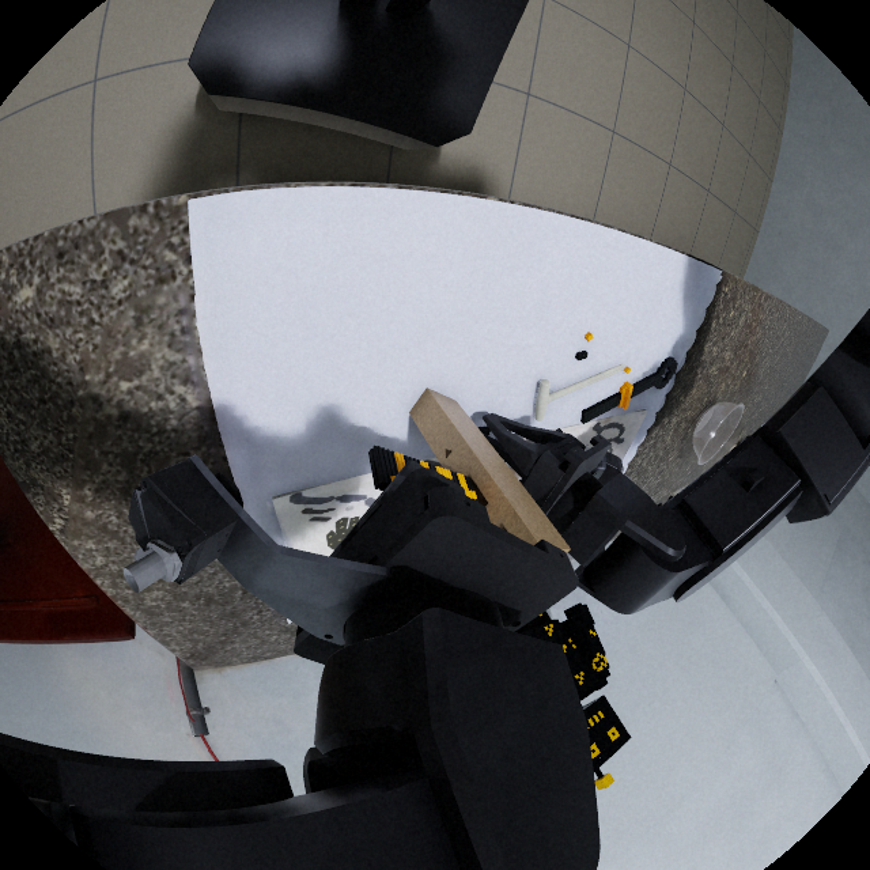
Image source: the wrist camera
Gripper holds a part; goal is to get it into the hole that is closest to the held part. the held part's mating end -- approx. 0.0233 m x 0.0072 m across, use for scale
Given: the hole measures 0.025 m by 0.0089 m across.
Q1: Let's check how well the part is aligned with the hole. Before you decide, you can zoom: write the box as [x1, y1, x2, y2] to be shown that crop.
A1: [360, 400, 530, 570]
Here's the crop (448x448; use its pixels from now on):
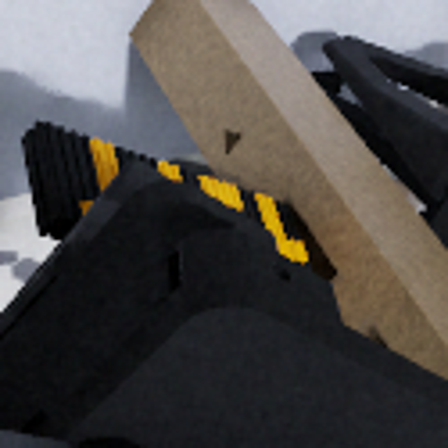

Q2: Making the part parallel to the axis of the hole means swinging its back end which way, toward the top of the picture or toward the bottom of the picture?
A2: Down

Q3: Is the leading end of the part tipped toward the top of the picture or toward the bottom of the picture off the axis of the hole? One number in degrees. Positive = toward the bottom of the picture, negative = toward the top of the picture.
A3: 3

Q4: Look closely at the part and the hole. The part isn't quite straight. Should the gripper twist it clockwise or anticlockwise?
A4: anticlockwise

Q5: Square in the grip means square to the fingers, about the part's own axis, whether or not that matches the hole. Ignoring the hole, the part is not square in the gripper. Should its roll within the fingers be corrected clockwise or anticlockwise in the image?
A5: Anticlockwise

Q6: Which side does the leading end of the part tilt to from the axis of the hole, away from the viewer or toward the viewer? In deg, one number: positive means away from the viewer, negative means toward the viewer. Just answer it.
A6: 1

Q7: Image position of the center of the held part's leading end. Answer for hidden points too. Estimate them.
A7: (294, 249)

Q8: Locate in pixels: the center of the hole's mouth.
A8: (302, 248)

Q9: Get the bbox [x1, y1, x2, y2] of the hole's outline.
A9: [268, 201, 338, 298]

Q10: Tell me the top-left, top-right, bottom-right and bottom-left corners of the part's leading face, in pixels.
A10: (270, 218), (290, 203), (318, 283), (297, 297)

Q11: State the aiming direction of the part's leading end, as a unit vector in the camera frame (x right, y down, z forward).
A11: [0.70, 0.29, 0.65]

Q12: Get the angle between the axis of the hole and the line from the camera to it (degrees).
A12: 41°

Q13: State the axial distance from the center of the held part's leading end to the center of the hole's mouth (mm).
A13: 2.9 mm

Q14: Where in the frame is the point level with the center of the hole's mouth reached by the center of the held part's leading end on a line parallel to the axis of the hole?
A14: (301, 251)

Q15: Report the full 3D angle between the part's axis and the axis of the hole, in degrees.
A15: 3°
